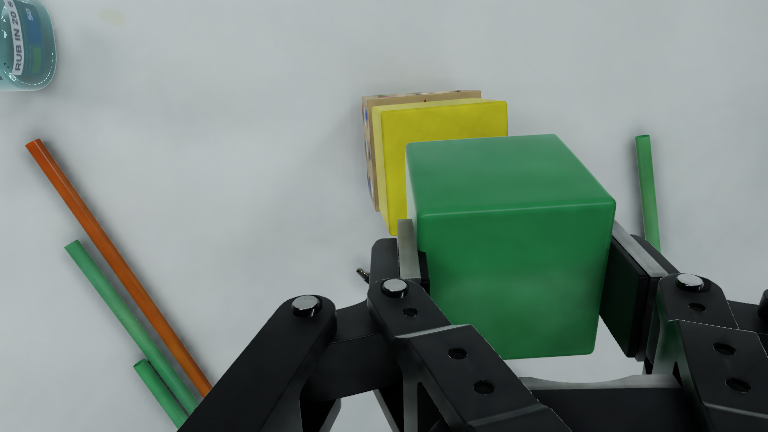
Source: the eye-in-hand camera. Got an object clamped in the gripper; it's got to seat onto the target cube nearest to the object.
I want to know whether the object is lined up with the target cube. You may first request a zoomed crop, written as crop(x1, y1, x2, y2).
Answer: crop(370, 10, 650, 290)
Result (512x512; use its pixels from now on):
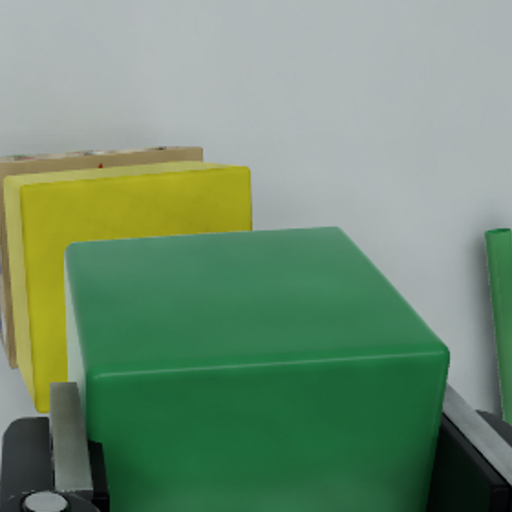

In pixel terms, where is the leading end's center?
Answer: (199, 355)

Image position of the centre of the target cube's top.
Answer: (142, 292)

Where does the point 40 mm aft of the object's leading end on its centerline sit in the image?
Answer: (247, 473)

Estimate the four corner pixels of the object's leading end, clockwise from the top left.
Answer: (63, 238), (342, 222), (320, 459), (71, 474)

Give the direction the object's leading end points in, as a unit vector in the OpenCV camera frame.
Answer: [-0.03, -0.46, 0.89]

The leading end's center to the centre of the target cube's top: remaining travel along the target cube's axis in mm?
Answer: Hard to tell from nearly end-on: probably 22 to 45 mm. A side view would help.

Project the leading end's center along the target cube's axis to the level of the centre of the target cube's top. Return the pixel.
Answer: (160, 324)

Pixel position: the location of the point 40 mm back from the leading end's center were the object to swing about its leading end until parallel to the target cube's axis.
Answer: (267, 410)

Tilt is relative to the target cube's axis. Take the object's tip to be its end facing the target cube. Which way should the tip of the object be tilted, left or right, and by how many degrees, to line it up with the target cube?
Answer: Left, 3 degrees

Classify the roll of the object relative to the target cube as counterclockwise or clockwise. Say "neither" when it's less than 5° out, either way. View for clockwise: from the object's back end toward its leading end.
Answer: neither

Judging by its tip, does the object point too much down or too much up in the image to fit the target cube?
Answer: up

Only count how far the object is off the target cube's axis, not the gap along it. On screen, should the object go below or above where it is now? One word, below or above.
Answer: above

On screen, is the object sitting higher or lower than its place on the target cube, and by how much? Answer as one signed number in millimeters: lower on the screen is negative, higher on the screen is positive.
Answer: -7.0 mm

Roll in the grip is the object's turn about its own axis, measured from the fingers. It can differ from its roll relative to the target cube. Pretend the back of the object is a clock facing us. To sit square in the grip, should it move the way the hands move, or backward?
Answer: It should move the way the hands move, 2°.

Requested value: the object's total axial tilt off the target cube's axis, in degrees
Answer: 15°
